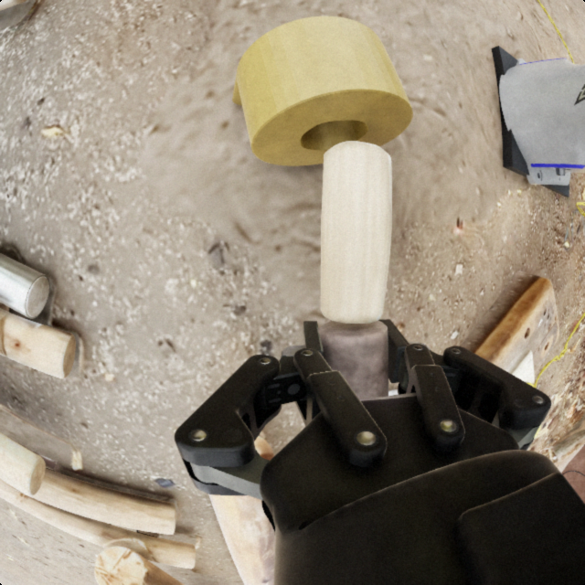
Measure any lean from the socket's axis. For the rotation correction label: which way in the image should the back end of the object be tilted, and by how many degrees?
Right, 12°
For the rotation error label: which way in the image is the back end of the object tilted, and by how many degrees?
Left, 12°
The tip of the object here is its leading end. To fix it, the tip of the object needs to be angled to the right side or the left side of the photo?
It needs to be angled to the left side.
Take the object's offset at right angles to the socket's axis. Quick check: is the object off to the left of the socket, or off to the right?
It's off to the right.
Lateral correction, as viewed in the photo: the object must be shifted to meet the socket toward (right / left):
Left
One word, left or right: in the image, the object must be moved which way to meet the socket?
left
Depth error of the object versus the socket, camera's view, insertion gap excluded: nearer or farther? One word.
nearer
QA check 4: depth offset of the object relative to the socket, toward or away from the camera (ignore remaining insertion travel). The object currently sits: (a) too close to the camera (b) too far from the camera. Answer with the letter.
a
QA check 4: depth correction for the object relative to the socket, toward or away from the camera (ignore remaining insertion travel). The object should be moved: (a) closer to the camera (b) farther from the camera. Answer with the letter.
b
